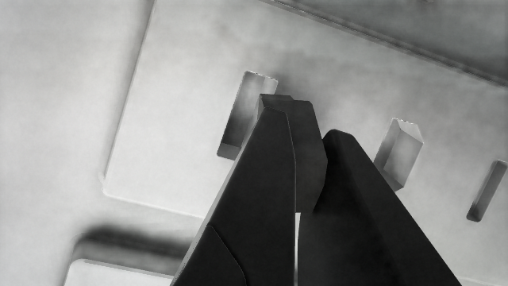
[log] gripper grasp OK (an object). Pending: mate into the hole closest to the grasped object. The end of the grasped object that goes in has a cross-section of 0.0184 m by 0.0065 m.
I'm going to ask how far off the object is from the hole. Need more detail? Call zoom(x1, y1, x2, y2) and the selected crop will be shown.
zoom(150, 20, 390, 260)
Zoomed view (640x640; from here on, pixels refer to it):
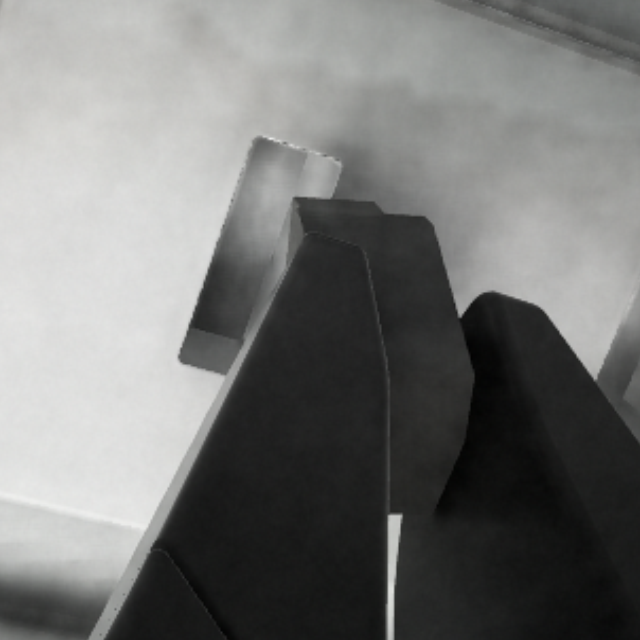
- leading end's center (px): [321, 312]
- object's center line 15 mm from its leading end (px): [359, 380]
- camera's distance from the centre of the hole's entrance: 11.0 cm
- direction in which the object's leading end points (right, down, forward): [-0.14, -0.33, 0.93]
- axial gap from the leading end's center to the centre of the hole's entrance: 3.0 mm
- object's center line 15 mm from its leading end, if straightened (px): [368, 378]
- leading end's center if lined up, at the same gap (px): [266, 273]
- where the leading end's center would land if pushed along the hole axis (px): [313, 300]
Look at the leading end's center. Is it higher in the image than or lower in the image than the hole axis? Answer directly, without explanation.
lower
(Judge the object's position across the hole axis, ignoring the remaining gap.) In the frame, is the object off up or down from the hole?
down
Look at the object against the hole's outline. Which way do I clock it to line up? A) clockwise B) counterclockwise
A
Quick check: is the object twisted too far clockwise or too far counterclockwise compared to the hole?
counterclockwise
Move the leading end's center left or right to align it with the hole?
left
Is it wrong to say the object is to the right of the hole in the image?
No
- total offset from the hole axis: 5.6 mm
